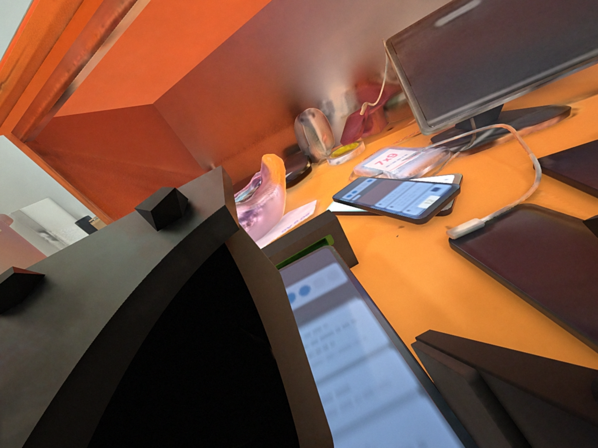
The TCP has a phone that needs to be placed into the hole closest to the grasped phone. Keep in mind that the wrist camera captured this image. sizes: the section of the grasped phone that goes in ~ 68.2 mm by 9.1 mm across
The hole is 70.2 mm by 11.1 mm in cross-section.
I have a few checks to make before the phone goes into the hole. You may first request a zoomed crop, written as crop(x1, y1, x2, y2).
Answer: crop(120, 88, 480, 448)
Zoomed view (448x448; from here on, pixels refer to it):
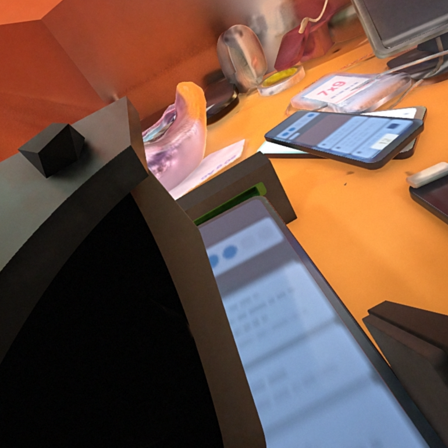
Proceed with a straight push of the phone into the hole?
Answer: Not yet. Twist the phone 2.4 deg counterclockwise, as seen from its rear end. Move the phone 3 mm right and 16 mm away from the camera. Then push it straight in.
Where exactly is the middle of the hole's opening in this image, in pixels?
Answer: (220, 212)
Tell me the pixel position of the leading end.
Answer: (219, 219)
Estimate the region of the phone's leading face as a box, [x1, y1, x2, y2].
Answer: [178, 196, 258, 242]
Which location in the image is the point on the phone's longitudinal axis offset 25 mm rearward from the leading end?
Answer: (227, 244)
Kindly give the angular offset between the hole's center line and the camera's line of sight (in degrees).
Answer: 35.8
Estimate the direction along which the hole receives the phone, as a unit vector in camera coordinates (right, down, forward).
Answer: [-0.22, -0.40, 0.89]
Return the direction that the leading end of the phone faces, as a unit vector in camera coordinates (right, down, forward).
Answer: [-0.21, -0.40, 0.89]
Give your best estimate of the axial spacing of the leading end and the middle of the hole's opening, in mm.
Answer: 29
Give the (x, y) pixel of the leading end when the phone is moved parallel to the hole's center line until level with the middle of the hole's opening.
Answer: (211, 198)
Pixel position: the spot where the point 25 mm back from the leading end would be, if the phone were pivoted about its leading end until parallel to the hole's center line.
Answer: (227, 244)
